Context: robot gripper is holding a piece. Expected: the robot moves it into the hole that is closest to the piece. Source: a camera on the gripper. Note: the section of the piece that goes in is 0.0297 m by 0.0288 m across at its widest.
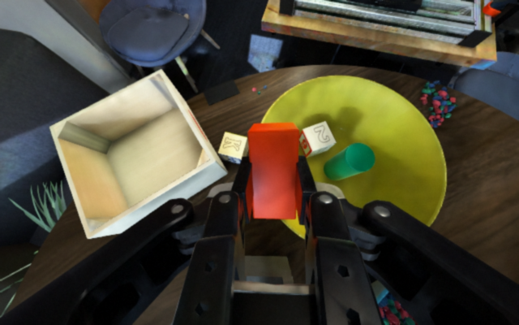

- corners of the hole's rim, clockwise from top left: (245, 275), (282, 276), (287, 306), (240, 305)
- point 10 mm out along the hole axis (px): (263, 275)
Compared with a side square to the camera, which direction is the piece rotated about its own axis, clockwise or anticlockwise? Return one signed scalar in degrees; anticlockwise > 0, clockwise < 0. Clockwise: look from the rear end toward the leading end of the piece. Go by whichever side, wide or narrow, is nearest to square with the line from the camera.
0
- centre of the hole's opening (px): (263, 289)
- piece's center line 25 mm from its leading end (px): (273, 176)
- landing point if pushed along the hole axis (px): (274, 289)
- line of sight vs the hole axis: 56 degrees
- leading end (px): (274, 206)
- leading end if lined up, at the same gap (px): (264, 206)
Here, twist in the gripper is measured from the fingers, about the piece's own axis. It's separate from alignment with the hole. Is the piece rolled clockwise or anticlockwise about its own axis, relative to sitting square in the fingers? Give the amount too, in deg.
1 degree clockwise
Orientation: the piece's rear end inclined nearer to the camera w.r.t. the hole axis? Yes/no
yes
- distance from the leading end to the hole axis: 7.6 mm
